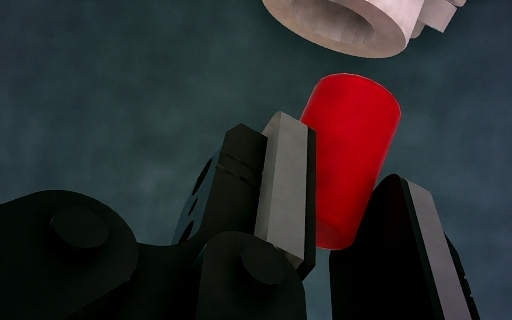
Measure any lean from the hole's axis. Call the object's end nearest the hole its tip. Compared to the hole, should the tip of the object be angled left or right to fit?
Left.
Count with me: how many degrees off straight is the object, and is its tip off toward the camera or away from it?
15 degrees, away from the camera.
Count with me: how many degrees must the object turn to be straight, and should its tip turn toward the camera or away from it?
15 degrees, toward the camera.
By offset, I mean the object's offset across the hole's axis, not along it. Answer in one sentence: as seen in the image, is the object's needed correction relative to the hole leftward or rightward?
Its needed correction is leftward.
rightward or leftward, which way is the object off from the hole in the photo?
rightward
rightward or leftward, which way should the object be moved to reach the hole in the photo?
leftward
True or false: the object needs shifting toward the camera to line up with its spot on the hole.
False
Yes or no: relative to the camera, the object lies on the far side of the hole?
No
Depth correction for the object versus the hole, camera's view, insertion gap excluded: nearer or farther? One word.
farther
